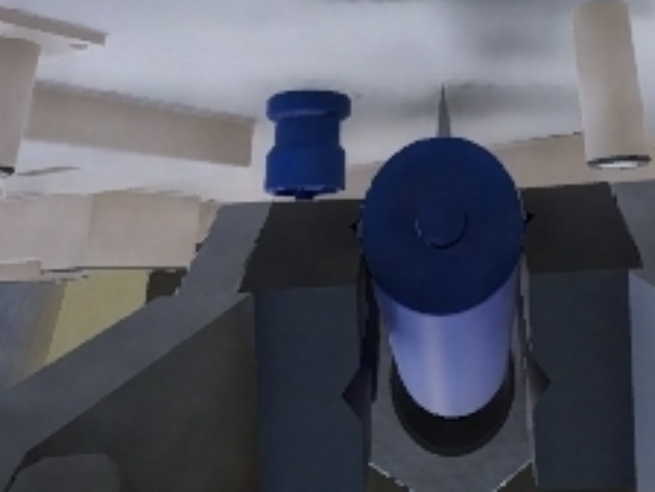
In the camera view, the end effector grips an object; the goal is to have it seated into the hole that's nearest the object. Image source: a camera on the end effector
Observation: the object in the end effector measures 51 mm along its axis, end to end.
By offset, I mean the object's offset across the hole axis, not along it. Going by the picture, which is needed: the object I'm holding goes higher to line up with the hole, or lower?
lower

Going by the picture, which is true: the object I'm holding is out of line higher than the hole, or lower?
higher

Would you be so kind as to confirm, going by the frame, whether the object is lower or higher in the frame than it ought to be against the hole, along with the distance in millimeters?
Higher, 4 mm

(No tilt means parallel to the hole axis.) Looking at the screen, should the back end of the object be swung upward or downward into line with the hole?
downward

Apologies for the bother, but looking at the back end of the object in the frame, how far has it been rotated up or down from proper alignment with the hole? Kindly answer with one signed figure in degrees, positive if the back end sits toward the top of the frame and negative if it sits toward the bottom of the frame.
+13.1°

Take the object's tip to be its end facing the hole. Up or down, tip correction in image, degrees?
Up 13.1°
